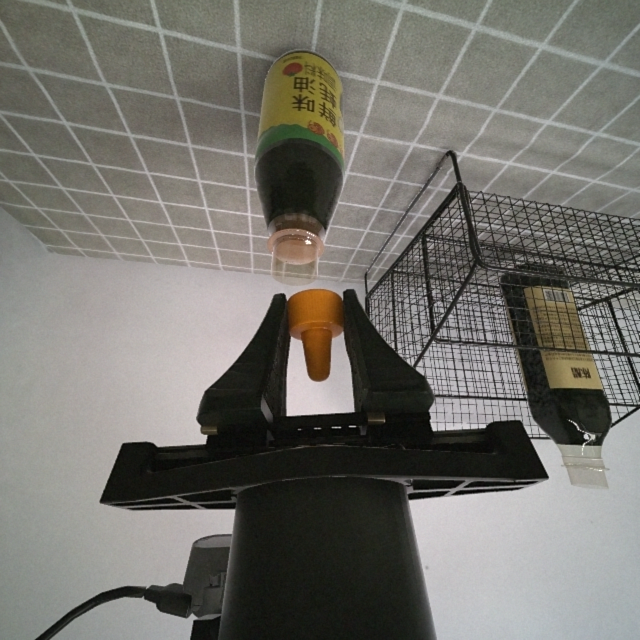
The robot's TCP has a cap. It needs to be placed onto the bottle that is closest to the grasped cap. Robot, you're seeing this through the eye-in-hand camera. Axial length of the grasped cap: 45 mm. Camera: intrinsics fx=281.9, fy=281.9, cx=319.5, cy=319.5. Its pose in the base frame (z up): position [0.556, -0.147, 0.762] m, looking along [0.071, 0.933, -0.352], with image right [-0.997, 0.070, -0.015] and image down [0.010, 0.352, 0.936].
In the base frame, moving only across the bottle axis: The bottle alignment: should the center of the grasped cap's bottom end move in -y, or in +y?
-y

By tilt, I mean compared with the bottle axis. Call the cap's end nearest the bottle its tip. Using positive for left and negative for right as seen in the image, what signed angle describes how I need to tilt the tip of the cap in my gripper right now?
-4°

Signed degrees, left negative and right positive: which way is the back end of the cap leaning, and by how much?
+4°

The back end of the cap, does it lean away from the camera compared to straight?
No

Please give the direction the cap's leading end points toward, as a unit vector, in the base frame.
[0.08, 0.06, -1.00]

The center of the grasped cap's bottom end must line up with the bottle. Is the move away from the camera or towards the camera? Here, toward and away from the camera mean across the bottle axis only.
towards

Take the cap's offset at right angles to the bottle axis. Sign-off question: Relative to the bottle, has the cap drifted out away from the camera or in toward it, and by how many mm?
Out away from the camera, 11 mm

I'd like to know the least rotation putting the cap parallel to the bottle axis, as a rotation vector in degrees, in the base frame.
[-3, 5, 0]

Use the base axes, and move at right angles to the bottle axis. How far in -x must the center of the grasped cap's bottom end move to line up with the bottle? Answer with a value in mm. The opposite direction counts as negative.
-10

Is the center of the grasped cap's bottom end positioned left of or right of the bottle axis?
right

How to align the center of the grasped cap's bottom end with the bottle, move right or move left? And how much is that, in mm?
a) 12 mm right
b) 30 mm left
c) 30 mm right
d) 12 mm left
d
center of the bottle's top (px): (295,252)
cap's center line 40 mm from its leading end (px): (318,372)
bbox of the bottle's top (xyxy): [271, 237, 318, 264]
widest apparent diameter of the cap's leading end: 56 px
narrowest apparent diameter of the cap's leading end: 26 px
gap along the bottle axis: 25 mm
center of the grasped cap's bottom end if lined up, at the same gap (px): (293,292)
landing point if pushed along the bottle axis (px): (315,264)
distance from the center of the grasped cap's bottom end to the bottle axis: 16 mm
